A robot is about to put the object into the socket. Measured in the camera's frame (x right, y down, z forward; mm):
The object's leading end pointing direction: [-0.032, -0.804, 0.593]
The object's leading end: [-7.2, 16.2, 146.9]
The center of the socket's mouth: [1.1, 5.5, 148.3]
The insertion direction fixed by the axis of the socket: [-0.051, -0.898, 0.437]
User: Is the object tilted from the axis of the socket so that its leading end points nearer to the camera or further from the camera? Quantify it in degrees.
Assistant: further, 10°

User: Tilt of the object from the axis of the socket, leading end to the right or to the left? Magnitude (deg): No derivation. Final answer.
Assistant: right, 1°

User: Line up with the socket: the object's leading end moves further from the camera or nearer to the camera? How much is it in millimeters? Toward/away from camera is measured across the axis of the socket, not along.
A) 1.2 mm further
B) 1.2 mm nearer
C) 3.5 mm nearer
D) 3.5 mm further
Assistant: C

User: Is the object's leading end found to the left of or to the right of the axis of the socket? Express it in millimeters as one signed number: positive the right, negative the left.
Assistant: -8.8
